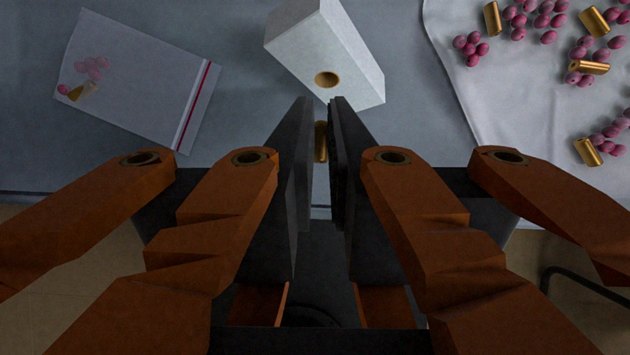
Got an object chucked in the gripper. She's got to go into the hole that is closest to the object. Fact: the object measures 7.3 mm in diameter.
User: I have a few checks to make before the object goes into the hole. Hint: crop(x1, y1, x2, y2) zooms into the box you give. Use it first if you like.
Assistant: crop(240, 60, 380, 200)
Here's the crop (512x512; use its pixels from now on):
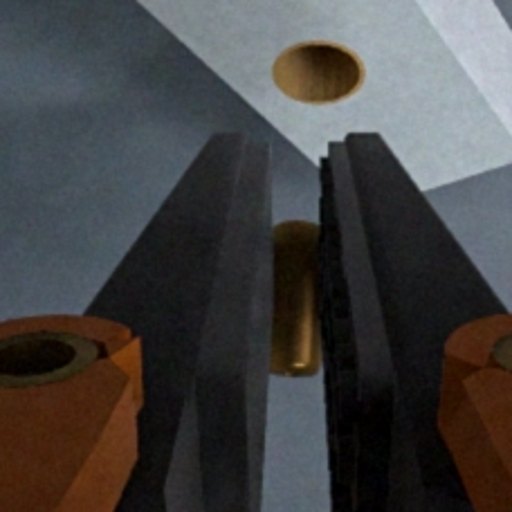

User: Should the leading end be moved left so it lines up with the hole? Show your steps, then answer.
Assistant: Leading end at (298,226), hole at (318,74)
Gap along the axis ≈ 21.5 mm
Pushed straight in, it lands at (305,88)
Its miss has a component of 12.1 px left
Scale that way ≈ 7.36 px/mm
Offset = 12.1 / 7.36 = 1.6 mm
Final answer: No

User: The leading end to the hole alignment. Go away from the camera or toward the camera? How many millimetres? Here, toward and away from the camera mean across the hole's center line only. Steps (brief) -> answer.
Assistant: Leading end at (298,226), hole at (318,74)
Gap along the axis ≈ 21.5 mm
Pushed straight in, it lands at (305,88)
Its miss has a component of 14.6 px away from the camera
Scale that way ≈ 5.02 px/mm
Offset = 14.6 / 5.02 = 2.9 mm
Final answer: Toward, 2.9 mm

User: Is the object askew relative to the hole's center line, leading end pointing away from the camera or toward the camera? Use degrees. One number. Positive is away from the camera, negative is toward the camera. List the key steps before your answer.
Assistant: Leading end at (298,226)
10 mm back along its center line: (295,302)
If it were straight, that would be at (295,296)
The difference has a component of 8.2 px away from the camera
At about 3.45 px/mm, that's 8.2 / 3.45 = 2.4 mm
Its tail end leans asin(2.4 / 10) = 14° that way, so its leading end points toward the camera
Final answer: -14

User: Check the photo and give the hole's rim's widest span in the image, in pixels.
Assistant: 83 px

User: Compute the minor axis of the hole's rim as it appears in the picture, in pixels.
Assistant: 57 px

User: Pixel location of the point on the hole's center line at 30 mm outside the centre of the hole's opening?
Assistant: (309,275)

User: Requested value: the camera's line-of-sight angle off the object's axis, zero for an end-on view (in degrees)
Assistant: 73 degrees

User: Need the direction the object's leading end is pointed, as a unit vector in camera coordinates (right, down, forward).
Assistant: [0.04, -1.00, 0.06]
